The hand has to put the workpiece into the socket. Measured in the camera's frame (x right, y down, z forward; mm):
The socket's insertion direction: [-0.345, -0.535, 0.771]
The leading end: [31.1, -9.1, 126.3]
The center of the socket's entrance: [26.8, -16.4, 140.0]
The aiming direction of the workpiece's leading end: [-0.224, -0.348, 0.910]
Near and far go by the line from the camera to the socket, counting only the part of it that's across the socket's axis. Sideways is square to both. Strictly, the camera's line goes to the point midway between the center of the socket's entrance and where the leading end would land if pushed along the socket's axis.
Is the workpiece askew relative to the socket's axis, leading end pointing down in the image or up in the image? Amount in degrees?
5° down
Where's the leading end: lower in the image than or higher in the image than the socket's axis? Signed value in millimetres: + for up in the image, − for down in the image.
1
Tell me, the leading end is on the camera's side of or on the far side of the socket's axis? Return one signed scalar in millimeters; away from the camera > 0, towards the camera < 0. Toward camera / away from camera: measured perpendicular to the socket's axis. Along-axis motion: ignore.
-2
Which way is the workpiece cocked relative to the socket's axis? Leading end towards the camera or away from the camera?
away
